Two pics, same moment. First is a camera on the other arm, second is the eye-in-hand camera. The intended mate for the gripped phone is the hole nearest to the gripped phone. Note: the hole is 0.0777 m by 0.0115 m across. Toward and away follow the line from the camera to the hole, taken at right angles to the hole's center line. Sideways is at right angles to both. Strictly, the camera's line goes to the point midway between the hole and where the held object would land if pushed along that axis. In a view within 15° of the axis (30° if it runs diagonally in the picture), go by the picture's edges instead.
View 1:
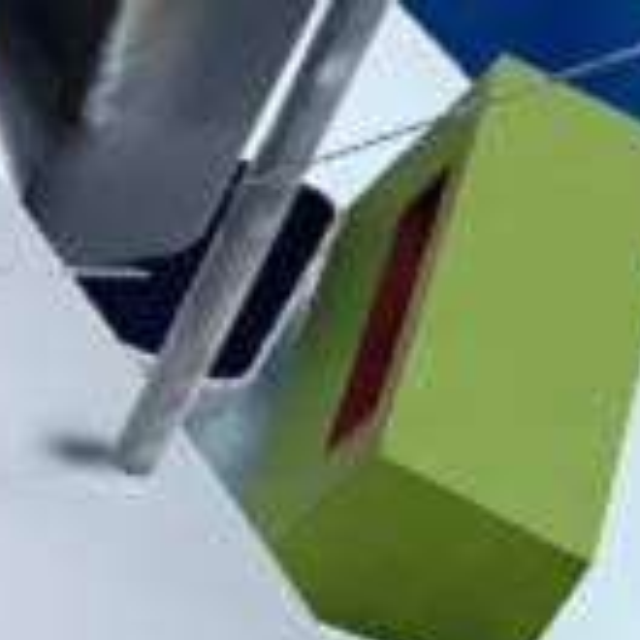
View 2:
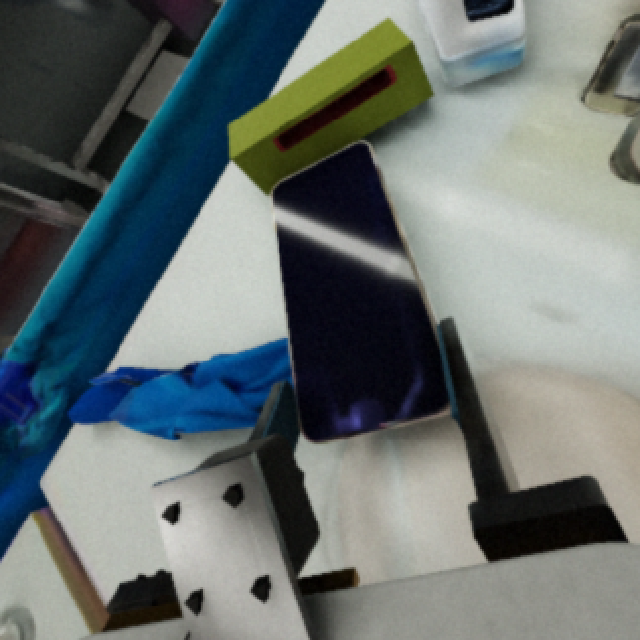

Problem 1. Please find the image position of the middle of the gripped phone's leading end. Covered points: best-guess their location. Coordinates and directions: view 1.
(288, 316)
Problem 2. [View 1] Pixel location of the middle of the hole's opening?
(389, 306)
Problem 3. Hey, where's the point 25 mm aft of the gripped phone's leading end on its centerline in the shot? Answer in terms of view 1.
(169, 268)
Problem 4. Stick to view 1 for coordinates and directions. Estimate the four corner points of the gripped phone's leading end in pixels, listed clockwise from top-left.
(352, 210), (253, 387), (222, 426), (321, 250)
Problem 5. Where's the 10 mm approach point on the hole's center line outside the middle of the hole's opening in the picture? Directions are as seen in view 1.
(342, 282)
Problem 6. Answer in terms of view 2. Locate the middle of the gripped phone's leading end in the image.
(318, 165)
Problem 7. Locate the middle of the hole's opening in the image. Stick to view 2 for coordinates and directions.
(333, 111)
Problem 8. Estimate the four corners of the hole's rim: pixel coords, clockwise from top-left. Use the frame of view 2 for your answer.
(275, 138), (385, 67), (393, 83), (286, 150)
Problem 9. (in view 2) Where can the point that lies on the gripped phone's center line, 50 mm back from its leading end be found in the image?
(333, 227)
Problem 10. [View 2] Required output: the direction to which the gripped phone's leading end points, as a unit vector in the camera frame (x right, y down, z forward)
[-0.16, -0.81, 0.57]
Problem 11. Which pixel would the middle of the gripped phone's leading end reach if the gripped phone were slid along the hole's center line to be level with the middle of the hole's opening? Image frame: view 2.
(317, 161)
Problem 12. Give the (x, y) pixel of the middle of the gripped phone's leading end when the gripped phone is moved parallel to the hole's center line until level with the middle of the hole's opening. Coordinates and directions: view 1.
(307, 326)
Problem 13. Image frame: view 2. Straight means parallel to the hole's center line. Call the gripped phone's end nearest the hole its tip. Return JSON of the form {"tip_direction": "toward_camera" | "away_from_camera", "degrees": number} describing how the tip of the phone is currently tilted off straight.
{"tip_direction": "toward_camera", "degrees": 10}
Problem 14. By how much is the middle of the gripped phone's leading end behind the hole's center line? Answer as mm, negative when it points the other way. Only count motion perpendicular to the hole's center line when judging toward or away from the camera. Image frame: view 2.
31.6
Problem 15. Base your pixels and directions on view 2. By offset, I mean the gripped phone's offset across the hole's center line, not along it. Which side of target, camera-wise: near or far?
Far.
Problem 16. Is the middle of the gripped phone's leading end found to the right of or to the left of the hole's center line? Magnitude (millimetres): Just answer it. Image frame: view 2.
left, 20.6 mm
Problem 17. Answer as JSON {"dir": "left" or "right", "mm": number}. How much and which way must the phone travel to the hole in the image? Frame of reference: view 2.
{"dir": "right", "mm": 20.6}
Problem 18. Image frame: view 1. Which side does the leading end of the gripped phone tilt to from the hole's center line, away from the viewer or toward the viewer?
toward
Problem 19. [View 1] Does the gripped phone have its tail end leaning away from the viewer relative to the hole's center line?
yes
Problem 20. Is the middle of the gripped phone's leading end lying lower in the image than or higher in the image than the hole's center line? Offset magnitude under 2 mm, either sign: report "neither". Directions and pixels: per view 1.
lower
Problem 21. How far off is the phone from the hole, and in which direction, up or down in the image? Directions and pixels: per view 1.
9.0 mm down
